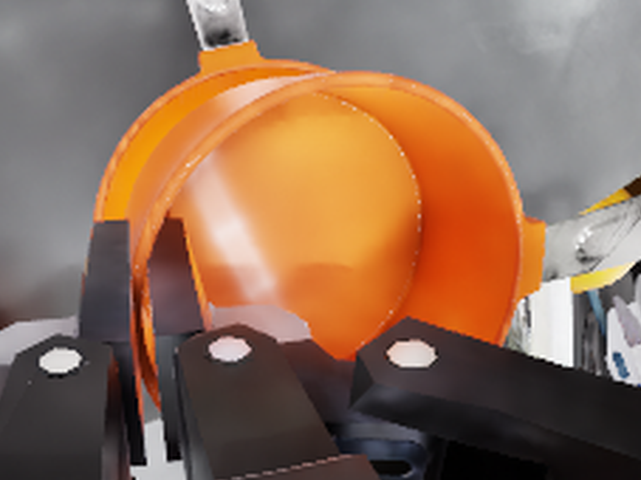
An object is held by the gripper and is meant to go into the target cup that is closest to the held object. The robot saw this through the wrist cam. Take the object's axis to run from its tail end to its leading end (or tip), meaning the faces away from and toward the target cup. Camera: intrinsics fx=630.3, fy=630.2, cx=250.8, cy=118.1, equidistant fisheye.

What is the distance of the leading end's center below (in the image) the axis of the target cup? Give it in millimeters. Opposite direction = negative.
1
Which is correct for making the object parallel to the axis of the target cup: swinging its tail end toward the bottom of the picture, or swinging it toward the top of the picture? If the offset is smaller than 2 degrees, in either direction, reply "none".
up
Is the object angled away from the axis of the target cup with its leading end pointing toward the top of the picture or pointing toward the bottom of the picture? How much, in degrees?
up, 15 degrees
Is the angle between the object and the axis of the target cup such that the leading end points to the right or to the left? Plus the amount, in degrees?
left, 10 degrees
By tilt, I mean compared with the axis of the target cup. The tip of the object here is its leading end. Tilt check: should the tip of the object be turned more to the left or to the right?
right
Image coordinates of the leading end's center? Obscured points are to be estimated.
(285, 242)
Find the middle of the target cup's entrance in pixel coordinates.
(277, 236)
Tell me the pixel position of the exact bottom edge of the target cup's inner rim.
(277, 407)
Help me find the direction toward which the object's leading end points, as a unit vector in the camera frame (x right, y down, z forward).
[-0.28, -0.09, 0.96]
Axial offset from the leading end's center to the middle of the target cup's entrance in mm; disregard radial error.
Unclear from nearly end-on: roughly 13 to 30 mm. A side view would help.
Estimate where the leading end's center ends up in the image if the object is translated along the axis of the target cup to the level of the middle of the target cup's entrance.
(273, 241)
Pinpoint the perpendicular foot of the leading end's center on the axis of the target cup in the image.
(290, 237)
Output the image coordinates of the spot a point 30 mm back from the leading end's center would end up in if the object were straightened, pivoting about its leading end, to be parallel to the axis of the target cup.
(317, 244)
